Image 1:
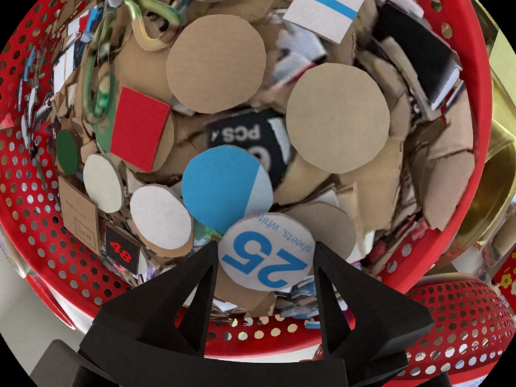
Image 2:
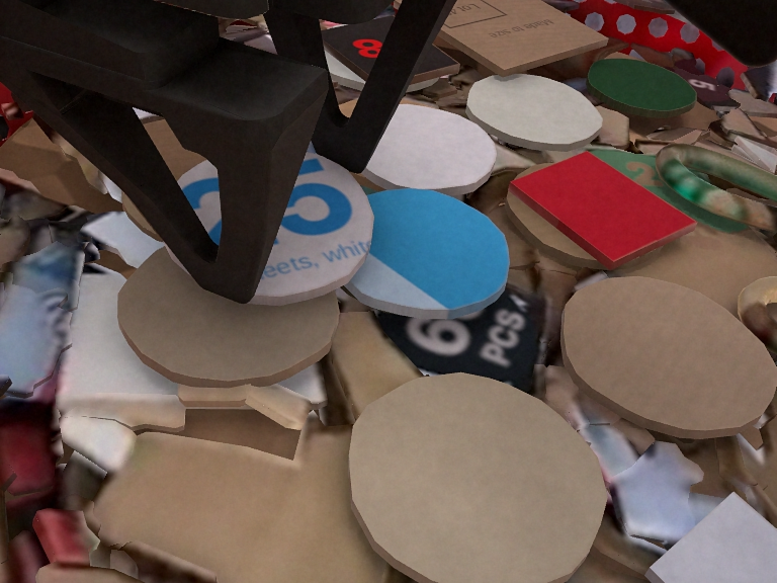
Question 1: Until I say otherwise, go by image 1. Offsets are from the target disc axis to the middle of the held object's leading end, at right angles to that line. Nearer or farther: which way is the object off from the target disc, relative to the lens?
Farther

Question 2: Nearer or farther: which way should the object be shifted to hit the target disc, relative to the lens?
Nearer

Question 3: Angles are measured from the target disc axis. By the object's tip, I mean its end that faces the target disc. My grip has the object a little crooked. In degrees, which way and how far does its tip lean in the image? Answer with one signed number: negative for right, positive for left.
6°

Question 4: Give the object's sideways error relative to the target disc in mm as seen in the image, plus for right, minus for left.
-27.7 mm

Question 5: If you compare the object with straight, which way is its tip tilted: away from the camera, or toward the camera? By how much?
Away from the camera, 5 degrees

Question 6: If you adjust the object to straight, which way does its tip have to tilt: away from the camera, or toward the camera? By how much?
Toward the camera, 5 degrees
